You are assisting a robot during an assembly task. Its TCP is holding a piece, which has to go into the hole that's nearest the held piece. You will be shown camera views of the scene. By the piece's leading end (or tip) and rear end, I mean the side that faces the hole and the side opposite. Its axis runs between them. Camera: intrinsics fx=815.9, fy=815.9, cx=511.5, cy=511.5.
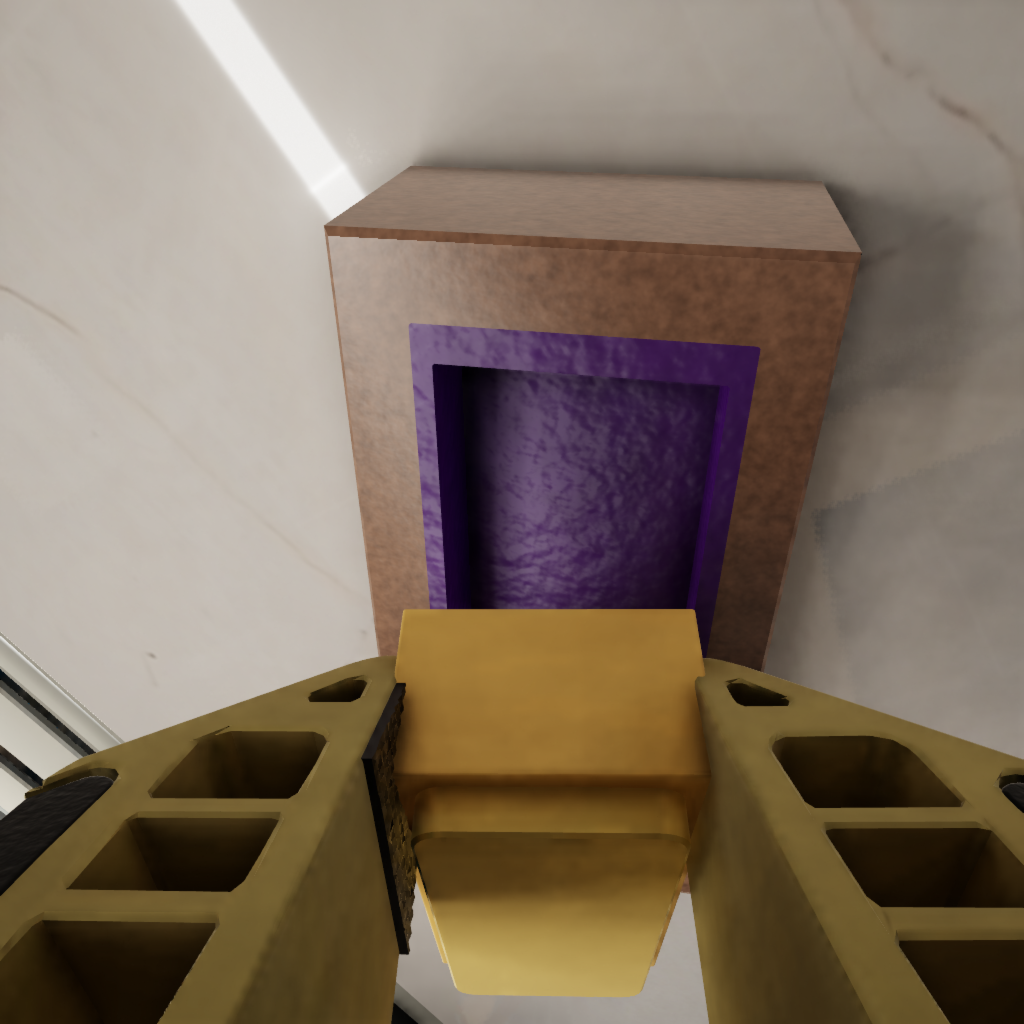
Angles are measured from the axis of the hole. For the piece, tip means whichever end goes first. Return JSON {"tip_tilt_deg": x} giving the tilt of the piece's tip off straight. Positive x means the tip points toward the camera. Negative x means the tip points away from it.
{"tip_tilt_deg": 12}
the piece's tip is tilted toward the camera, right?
yes
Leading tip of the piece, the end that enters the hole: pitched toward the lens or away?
Toward the lens
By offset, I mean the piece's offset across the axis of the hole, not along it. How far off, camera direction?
14.5 mm too far from the camera.
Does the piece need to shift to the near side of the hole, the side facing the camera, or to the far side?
near
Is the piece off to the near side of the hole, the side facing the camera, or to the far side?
far
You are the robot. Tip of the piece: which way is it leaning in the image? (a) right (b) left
b
